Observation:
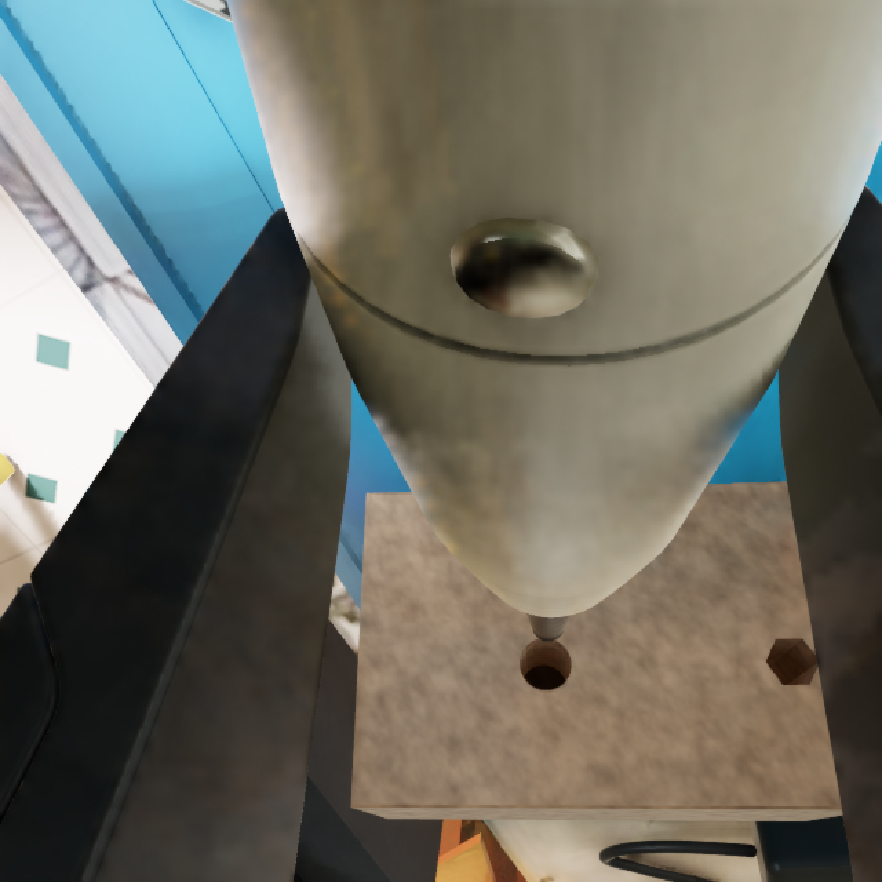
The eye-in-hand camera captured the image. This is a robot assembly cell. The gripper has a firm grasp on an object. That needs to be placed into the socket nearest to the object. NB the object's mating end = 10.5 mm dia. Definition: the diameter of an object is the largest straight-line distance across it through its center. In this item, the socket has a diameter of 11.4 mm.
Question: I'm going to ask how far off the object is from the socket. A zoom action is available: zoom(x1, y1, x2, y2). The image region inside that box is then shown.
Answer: zoom(470, 560, 630, 720)
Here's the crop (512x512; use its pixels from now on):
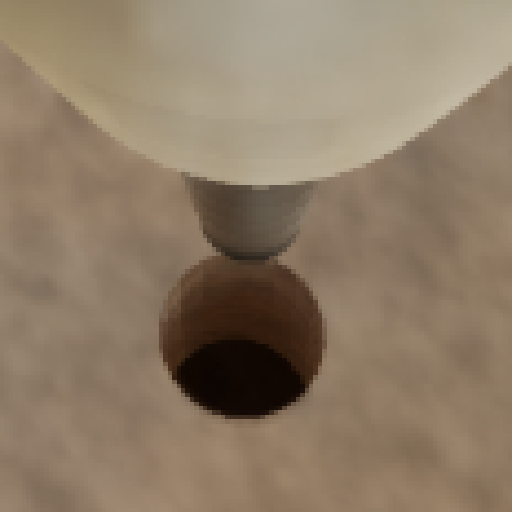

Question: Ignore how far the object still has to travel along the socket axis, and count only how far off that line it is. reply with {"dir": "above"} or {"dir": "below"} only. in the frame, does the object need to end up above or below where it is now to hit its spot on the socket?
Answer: {"dir": "below"}

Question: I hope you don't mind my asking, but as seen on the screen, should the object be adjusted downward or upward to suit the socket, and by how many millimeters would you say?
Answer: Downward, 2.2 mm

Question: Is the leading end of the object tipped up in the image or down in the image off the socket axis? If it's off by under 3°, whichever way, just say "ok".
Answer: ok
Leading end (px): (250, 210)
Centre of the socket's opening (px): (241, 334)
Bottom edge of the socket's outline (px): (246, 419)
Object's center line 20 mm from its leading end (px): (252, 125)
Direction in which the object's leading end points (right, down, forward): [0.10, 0.42, 0.90]

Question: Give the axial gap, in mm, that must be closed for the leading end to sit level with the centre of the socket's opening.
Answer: Can't tell exactly when looking along the axis: about 23 to 45 mm. A side view would settle it.
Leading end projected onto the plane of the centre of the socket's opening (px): (244, 303)
